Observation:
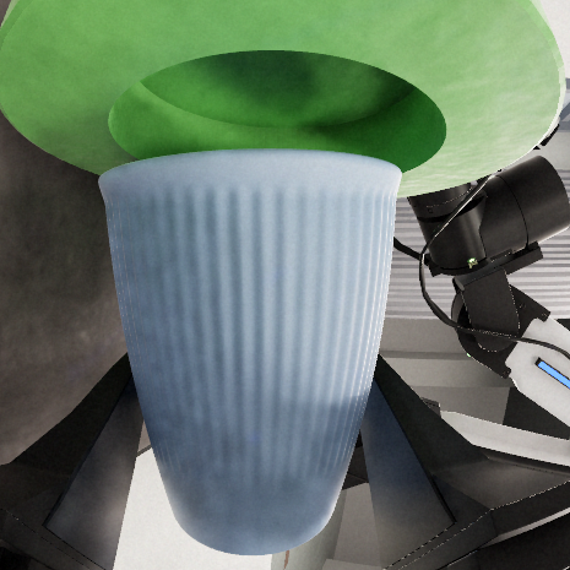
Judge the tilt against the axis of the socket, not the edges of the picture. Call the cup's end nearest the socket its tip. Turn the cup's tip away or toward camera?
away
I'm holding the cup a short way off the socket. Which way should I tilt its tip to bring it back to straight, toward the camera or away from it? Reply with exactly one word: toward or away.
away
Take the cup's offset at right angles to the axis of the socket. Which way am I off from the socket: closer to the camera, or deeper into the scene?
Deeper into the scene.
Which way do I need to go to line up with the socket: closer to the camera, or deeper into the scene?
Closer to the camera.
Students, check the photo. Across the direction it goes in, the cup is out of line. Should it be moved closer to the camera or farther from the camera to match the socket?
Closer
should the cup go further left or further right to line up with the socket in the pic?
further right
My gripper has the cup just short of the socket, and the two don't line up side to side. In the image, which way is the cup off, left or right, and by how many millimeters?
Left, 7 mm
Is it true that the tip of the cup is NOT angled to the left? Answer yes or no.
no
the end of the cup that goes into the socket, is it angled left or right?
left
